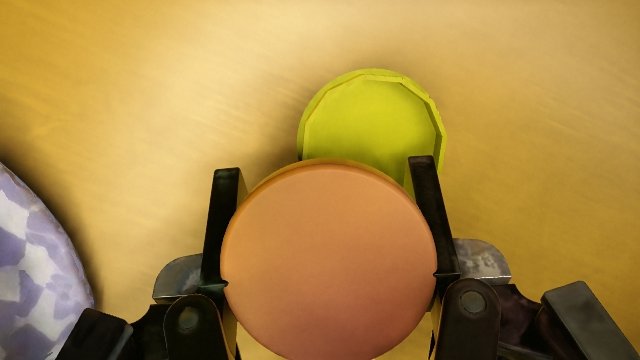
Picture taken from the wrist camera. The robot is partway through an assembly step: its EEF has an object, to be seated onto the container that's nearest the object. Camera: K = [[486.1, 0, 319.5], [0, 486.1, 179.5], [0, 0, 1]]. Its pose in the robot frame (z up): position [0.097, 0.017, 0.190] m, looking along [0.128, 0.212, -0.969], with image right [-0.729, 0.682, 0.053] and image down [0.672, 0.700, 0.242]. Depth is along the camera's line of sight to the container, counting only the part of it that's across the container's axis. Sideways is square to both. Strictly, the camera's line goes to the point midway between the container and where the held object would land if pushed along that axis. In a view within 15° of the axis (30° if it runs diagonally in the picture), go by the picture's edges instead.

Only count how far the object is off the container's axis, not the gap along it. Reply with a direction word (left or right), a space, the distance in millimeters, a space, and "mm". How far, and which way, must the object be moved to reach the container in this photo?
right 23 mm
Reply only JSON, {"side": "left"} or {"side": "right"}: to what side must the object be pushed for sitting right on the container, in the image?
{"side": "right"}
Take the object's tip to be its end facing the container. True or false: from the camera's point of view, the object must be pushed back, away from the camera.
False
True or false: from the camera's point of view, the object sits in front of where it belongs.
False
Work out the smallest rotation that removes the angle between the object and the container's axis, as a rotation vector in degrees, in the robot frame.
[-5, -3, 0]
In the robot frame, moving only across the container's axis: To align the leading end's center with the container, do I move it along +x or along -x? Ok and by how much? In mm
-x, 26 mm
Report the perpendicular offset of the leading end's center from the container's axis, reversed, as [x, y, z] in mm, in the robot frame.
[-26.5, -4.7, 0.0]
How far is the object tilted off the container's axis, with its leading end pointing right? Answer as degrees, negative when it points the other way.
+4
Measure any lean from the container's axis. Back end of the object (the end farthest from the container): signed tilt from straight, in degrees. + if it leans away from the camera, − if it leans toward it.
-3°
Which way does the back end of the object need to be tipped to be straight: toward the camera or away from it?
The back end needs to be tipped away from the camera.
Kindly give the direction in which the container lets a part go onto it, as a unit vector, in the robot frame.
[0.00, 0.00, -1.00]
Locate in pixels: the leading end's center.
(328, 256)
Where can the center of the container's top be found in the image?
(374, 148)
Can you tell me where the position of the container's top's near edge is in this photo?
(346, 80)
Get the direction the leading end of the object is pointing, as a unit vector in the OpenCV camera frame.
[0.04, -0.22, 0.97]
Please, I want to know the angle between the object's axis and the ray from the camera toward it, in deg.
22°
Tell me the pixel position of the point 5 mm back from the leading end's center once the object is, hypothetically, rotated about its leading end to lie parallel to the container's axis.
(329, 265)
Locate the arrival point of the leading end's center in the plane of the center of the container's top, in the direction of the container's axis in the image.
(321, 217)
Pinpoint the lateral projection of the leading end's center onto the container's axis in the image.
(396, 171)
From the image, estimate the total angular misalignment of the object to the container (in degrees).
5°
